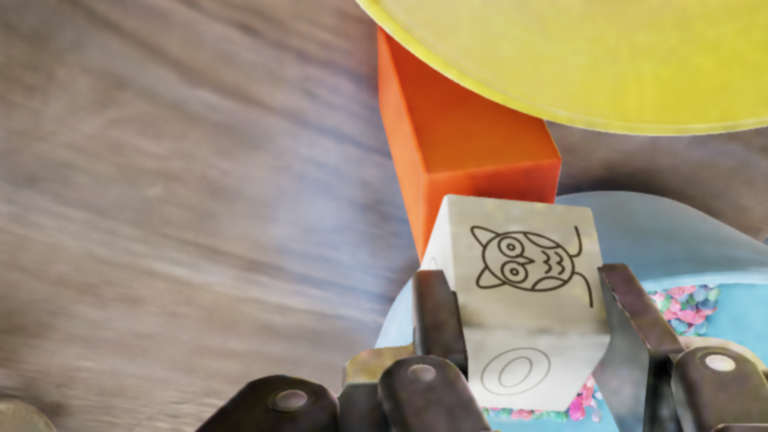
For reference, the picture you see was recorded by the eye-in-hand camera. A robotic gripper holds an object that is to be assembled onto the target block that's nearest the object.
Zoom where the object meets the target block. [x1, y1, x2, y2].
[260, 82, 610, 432]
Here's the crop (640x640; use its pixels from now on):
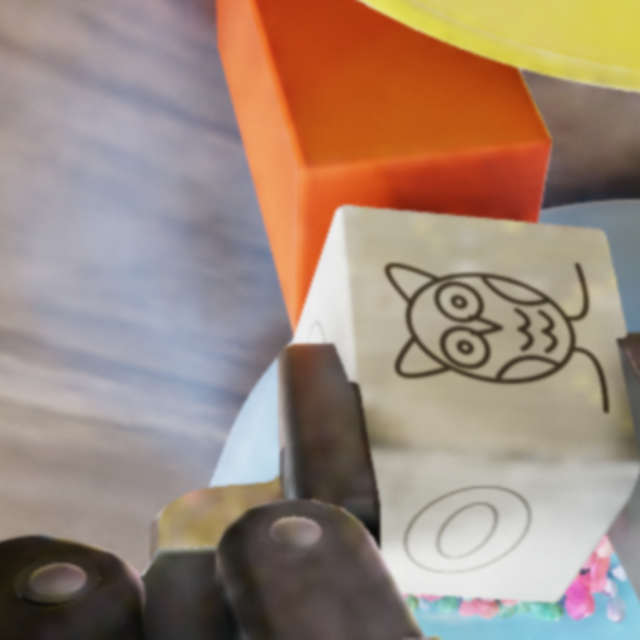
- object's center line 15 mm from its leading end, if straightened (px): [473, 397]

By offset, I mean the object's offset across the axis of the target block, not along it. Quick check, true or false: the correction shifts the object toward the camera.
True

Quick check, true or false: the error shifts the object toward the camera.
False
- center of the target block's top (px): [419, 249]

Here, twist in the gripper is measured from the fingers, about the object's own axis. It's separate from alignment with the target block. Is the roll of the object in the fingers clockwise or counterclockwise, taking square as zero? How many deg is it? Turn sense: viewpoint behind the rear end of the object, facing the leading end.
9° clockwise
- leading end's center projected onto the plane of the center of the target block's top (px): [421, 253]

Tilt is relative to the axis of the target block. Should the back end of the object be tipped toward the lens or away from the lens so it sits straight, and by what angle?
Toward the lens, 4°

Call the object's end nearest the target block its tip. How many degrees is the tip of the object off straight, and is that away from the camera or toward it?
4°, toward the camera
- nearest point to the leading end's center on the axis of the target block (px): [435, 292]

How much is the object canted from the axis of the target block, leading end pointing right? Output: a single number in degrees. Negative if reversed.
10

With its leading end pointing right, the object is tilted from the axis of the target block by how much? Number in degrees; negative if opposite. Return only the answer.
10

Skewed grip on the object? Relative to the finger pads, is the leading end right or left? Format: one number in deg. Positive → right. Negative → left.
1
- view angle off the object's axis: 54°
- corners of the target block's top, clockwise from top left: [300, 170], [556, 139], [525, 318], [294, 348]

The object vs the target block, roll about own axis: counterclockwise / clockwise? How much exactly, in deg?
9° clockwise

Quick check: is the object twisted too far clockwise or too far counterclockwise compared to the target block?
clockwise
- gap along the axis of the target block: 7.1 mm
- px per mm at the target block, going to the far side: 5.9
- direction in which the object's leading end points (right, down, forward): [-0.02, -0.78, 0.63]
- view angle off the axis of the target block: 47°
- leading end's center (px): [437, 297]
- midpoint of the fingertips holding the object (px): [466, 423]
